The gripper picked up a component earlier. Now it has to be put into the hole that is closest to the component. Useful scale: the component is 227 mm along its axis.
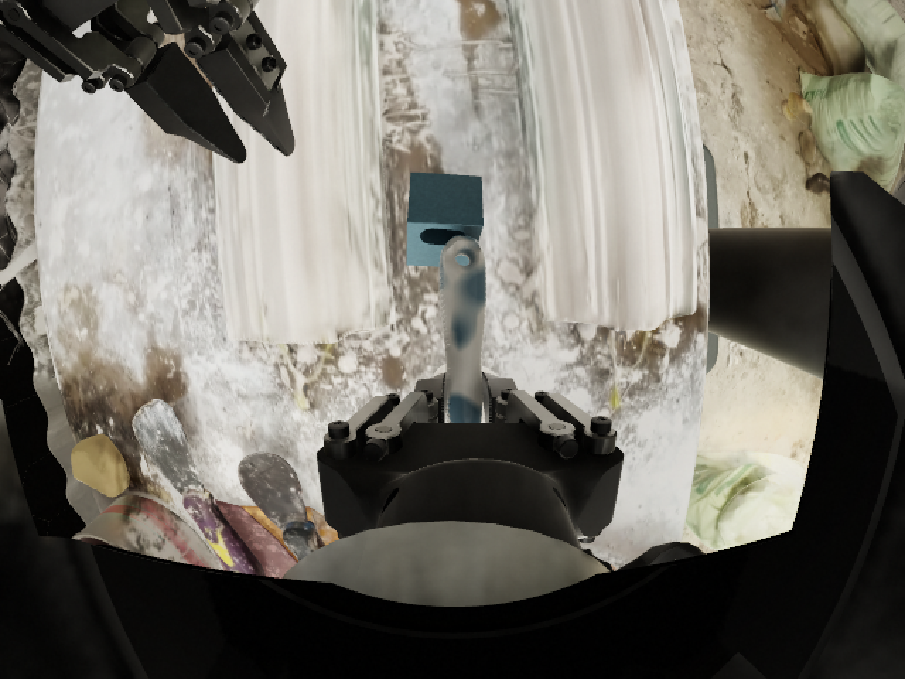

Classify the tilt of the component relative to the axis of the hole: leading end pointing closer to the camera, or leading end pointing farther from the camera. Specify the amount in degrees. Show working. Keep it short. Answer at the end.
If it were straight, the component would be seen about 58° from end-on
It's seen about 65° from end-on
Its tail end leans 65 - 58 = 7° farther from the camera, so its leading end points closer to the camera
Final answer: closer, 7 deg

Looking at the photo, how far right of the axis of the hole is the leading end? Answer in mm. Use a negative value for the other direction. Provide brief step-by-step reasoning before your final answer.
Leading end at (462, 237), hole at (442, 237)
Gap along the axis ≈ 1.8 mm
Pushed straight in, it lands at (462, 234)
Its miss has a component of 19.5 px right
Scale that way ≈ 1.77 px/mm
Offset = 19.5 / 1.77 = 11.0 mm
Final answer: 11.0
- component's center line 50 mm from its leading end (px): (464, 323)
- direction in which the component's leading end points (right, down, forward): [-0.02, -0.98, 0.20]
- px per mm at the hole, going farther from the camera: 0.9
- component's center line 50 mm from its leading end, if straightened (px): (462, 319)
